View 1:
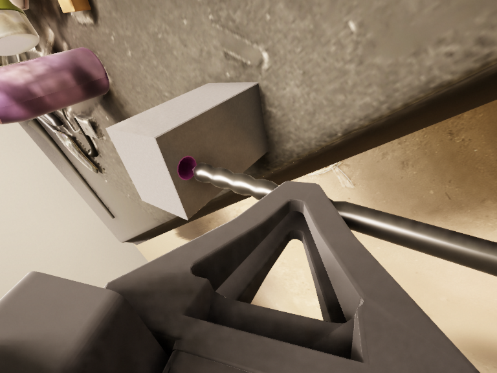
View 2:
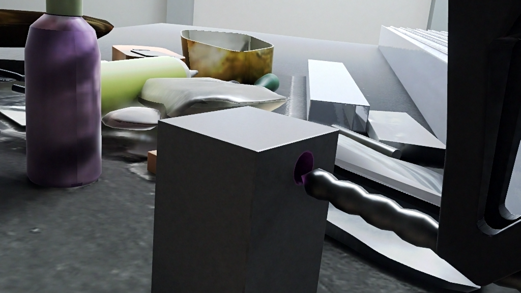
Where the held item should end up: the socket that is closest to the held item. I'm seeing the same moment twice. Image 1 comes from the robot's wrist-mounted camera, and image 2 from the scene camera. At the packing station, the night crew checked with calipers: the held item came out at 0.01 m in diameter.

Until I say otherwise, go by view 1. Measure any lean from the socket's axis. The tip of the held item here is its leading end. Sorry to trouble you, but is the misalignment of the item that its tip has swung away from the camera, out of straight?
No

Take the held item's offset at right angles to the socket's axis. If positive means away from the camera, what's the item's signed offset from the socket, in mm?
+3 mm
